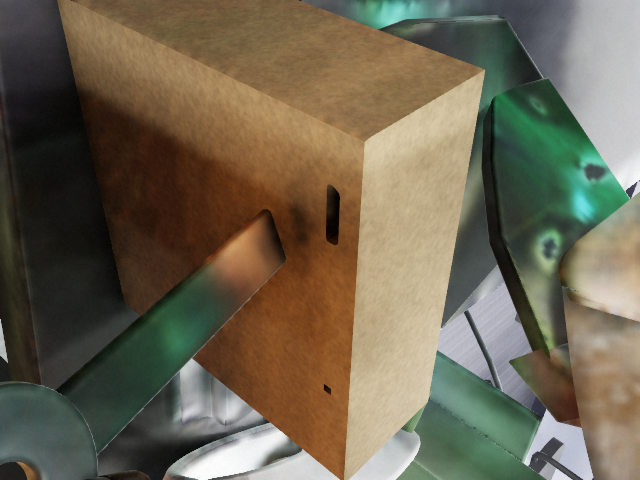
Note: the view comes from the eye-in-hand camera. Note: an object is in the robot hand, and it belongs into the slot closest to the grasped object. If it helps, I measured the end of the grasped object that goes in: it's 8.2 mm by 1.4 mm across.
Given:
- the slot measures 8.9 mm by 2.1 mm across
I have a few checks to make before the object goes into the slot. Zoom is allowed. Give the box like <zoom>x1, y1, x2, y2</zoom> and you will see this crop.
<zoom>50, 80, 360, 390</zoom>
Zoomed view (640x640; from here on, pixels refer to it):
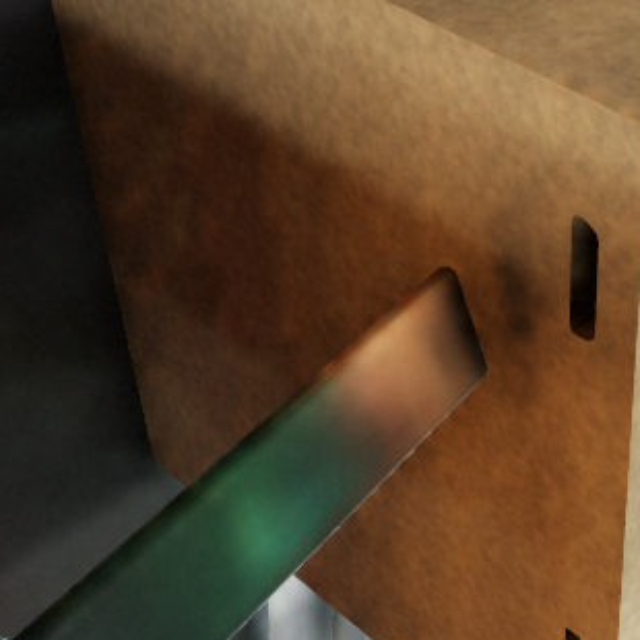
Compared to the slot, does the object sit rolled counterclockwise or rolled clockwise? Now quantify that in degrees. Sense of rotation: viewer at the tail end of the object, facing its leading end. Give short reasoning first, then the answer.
Across its leading end, its midline runs from (450, 262) to (489, 370)
Matched to the slot, that would run from (470, 265) to (469, 366)
So it's rolled about 22° counterclockwise
So: 22 deg counterclockwise
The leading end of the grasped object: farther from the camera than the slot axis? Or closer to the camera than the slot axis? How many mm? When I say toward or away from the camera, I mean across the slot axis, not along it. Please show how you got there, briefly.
Leading end at (470, 317), slot at (583, 281)
Gap along the axis ≈ 2.7 mm
Pushed straight in, it lands at (500, 298)
Its miss has a component of 79.3 px farther from the camera
Scale that way ≈ 9.35 px/mm
Offset = 79.3 / 9.35 = 8.5 mm
So: 8.5 mm farther
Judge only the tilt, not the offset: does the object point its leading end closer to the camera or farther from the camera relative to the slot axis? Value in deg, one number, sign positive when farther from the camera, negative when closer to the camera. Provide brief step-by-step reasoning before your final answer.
If it were straight, the object would be seen about 58° from end-on
It's seen about 46° from end-on
Its tail end leans 58 - 46 = 12° closer to the camera, so its leading end points farther from the camera
So: 12
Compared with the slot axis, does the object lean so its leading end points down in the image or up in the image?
Up
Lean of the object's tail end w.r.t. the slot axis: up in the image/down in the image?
Down
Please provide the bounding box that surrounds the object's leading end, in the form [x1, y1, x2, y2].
[445, 261, 493, 370]
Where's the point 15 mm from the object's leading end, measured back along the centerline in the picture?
(332, 452)
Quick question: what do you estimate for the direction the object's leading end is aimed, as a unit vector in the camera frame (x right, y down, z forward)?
[0.47, -0.51, 0.72]
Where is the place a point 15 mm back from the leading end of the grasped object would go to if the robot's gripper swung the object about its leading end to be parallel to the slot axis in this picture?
(282, 436)
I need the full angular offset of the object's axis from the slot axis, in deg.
15
